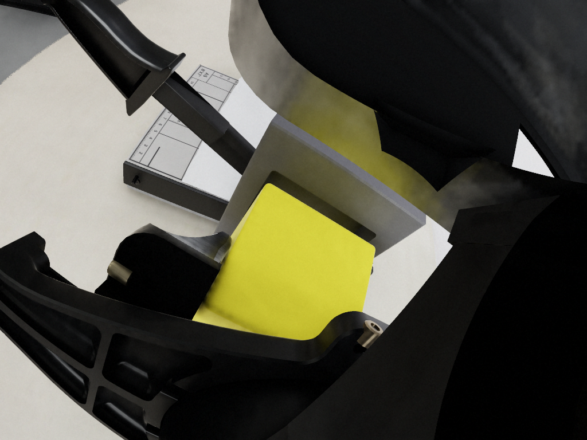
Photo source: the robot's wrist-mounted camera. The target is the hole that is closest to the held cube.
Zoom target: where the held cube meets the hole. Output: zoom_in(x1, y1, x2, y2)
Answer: zoom_in(160, 90, 490, 420)
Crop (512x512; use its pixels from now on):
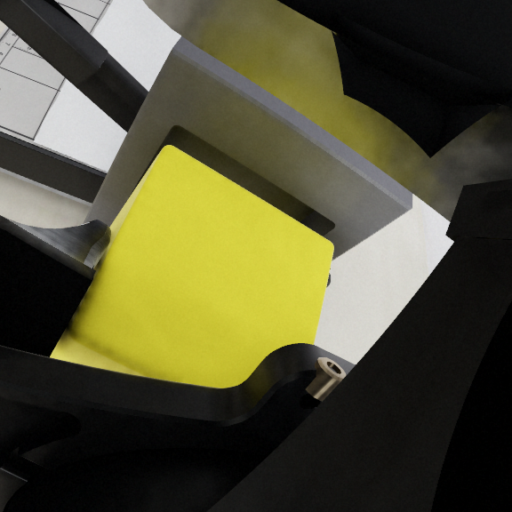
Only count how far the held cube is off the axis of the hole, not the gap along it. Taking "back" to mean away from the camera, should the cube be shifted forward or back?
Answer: back
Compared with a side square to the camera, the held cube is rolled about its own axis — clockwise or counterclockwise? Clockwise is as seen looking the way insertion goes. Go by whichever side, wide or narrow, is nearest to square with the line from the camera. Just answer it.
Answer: clockwise
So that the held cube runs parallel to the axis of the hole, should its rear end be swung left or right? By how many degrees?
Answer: 1 deg left
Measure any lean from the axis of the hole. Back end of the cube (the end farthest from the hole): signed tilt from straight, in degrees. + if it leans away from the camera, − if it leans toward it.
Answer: 3°
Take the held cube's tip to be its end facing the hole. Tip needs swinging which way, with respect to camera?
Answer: Away from the camera.
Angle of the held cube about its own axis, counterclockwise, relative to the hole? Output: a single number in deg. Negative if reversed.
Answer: -1
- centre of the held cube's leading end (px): (211, 233)
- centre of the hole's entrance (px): (215, 221)
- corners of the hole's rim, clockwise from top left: (174, 122), (338, 225), (244, 290), (116, 217)
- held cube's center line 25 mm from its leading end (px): (187, 296)
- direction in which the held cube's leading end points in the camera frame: [0.31, -0.75, 0.58]
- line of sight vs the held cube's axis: 58 deg
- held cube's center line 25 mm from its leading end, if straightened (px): (187, 294)
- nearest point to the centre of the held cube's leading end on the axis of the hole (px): (208, 238)
